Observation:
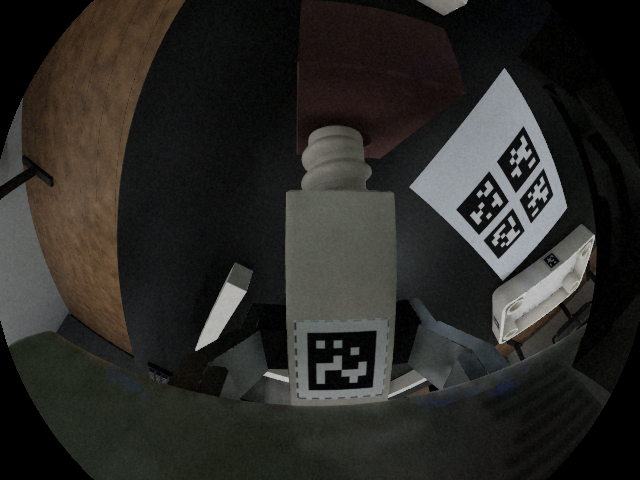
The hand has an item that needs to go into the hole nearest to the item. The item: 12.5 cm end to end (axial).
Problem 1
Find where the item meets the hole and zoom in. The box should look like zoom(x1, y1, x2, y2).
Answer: zoom(110, 40, 470, 400)
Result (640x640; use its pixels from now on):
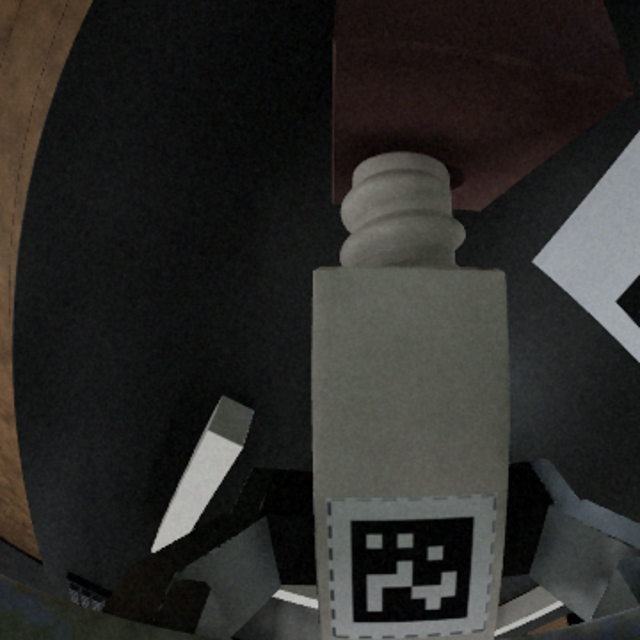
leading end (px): (400, 175)
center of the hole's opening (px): (413, 178)
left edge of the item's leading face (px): (353, 177)
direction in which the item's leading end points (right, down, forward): [-0.01, -1.00, 0.07]
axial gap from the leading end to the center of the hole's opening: 4 mm
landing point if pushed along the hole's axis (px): (400, 159)
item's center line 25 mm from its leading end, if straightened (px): (402, 290)
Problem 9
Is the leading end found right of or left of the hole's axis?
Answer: left
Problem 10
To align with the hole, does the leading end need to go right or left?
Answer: right
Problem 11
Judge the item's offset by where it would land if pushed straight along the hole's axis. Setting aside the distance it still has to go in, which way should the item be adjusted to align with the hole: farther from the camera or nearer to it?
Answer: Farther
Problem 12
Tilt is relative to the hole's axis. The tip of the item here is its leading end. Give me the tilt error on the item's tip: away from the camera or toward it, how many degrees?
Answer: Away from the camera, 7°
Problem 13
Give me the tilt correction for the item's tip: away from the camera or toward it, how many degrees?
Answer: Toward the camera, 7°
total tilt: 7°
